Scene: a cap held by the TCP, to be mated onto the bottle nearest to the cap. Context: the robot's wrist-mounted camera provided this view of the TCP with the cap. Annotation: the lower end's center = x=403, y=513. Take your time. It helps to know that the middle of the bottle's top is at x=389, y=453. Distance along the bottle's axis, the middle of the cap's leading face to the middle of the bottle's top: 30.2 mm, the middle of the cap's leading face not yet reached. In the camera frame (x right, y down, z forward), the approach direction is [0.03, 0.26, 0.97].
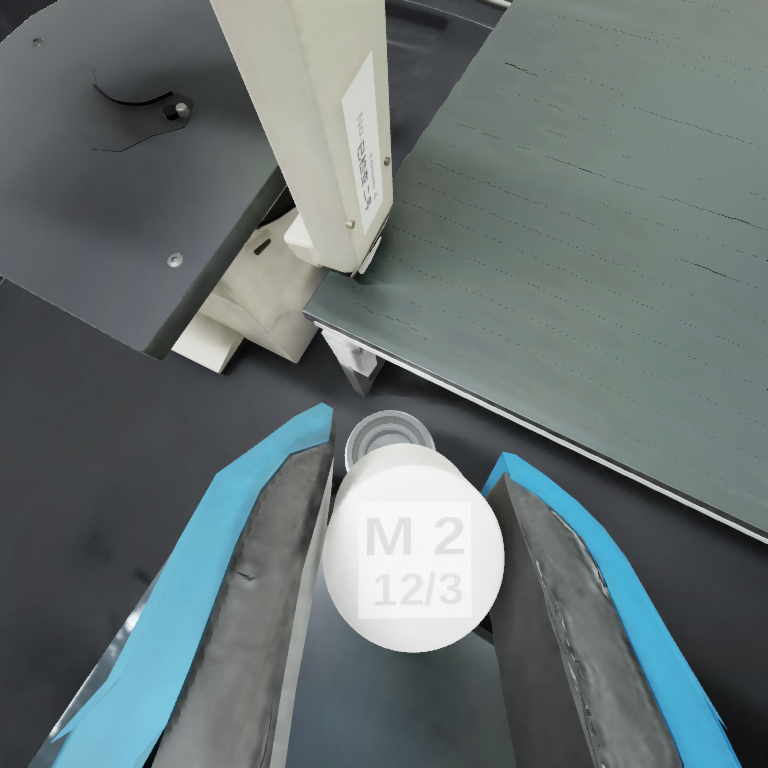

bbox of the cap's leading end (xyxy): [334, 443, 472, 584]
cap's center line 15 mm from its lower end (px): x=409, y=534
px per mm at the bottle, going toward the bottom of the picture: 2.5
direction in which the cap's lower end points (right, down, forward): [-0.03, 0.05, 1.00]
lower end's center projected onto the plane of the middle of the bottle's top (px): x=401, y=502
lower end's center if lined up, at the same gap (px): x=387, y=448
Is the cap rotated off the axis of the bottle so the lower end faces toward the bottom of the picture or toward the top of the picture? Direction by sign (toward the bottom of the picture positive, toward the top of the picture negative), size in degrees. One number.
-12
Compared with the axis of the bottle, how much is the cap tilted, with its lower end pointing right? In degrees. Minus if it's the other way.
-3
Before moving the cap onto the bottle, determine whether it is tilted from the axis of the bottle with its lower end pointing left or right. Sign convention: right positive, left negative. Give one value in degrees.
-3
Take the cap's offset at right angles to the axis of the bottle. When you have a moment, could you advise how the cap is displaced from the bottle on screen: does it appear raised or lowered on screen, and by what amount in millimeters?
Lowered, 18.9 mm
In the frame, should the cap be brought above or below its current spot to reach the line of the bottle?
Above
